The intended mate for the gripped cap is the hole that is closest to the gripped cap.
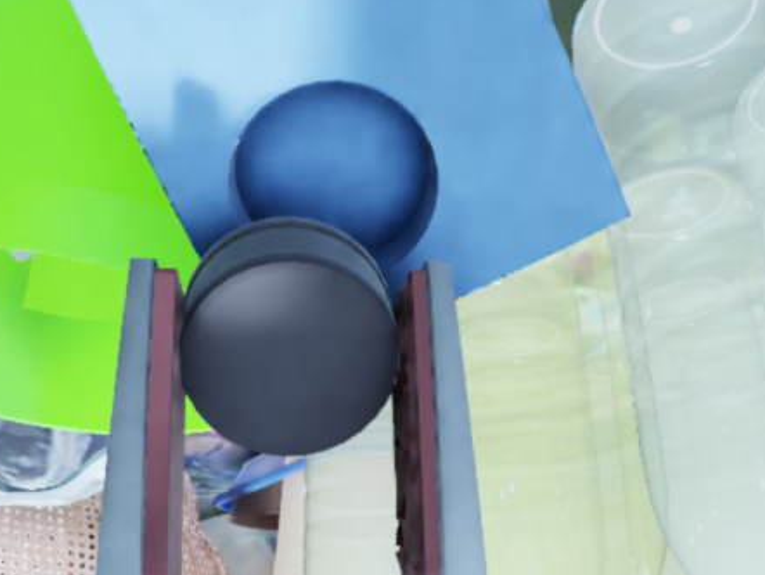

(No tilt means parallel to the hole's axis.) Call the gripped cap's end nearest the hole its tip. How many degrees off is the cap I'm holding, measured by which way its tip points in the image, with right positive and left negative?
-3°

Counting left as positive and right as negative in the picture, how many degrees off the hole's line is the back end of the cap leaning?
-3°

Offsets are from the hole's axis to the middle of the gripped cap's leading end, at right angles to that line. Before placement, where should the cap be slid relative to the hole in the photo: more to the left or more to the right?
It should be slid more to the right.

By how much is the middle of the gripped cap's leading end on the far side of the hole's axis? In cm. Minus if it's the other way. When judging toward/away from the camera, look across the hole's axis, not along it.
2.07

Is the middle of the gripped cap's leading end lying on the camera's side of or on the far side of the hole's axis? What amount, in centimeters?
far side, 2.07 cm
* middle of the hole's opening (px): (333, 185)
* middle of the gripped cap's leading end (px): (286, 313)
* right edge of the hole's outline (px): (438, 189)
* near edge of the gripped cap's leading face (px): (290, 214)
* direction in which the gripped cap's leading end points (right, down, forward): [-0.04, -0.14, 0.99]
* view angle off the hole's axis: 14°
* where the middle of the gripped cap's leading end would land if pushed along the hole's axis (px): (287, 303)
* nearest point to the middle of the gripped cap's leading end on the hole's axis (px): (333, 192)
